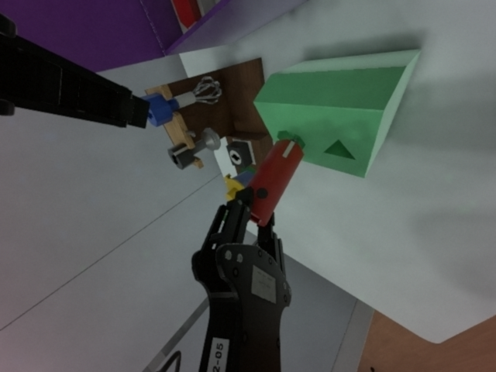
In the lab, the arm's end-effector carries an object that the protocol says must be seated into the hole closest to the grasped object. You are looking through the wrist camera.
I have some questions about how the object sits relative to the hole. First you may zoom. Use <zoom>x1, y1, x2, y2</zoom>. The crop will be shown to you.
<zoom>200, 110, 340, 250</zoom>
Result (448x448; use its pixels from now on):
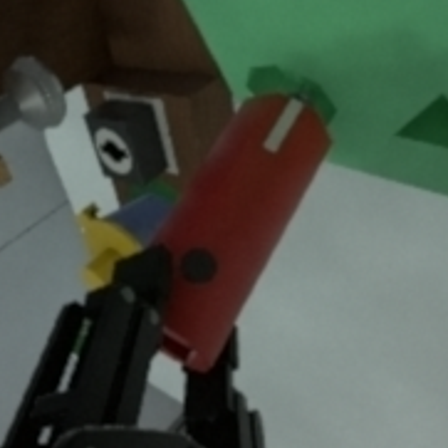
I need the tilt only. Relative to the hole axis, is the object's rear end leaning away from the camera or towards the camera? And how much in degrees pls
towards, 14°
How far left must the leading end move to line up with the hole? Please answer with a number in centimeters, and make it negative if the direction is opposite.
+0.44
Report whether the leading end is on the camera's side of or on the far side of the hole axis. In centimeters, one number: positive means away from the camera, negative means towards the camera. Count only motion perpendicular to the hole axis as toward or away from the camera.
-0.56
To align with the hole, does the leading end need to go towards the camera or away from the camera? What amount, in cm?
away, 0.56 cm
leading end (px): [300, 101]
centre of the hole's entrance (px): [289, 97]
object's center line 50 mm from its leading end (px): [239, 204]
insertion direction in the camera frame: [0.51, -0.85, 0.12]
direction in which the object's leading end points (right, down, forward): [0.51, -0.78, 0.35]
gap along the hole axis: 0.23 cm
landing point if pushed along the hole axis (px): [303, 96]
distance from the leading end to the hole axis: 0.71 cm
